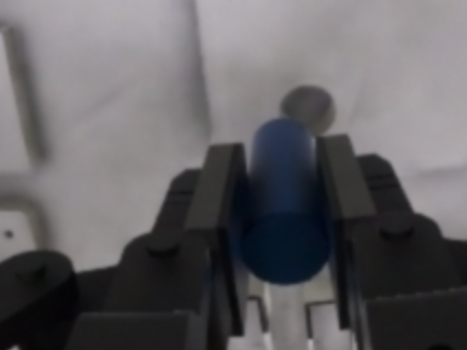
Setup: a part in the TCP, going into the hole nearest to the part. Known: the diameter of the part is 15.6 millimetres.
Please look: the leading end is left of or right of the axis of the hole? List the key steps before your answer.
Leading end at (282, 146), hole at (307, 112)
Gap along the axis ≈ 32.7 mm
Pushed straight in, it lands at (280, 102)
Its miss has a component of 26.1 px left
Scale that way ≈ 3.3 px/mm
Offset = 26.1 / 3.3 = 7.9 mm
Answer: Left

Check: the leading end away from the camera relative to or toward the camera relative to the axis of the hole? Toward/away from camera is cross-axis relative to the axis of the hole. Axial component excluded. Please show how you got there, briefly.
Leading end at (282, 146), hole at (307, 112)
Gap along the axis ≈ 32.7 mm
Pushed straight in, it lands at (280, 102)
Its miss has a component of 12.6 px toward the camera
Scale that way ≈ 3.08 px/mm
Offset = 12.6 / 3.08 = 4.1 mm
Answer: Toward

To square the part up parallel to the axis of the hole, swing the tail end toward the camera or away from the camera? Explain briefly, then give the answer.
If it were straight, the part would be seen about 24° from end-on
It's seen about 22° from end-on
Its tail end leans 24 - 22 = 2° toward the camera, so its leading end points away from the camera
Answer: Away
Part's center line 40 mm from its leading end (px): (284, 226)
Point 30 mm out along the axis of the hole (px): (314, 153)
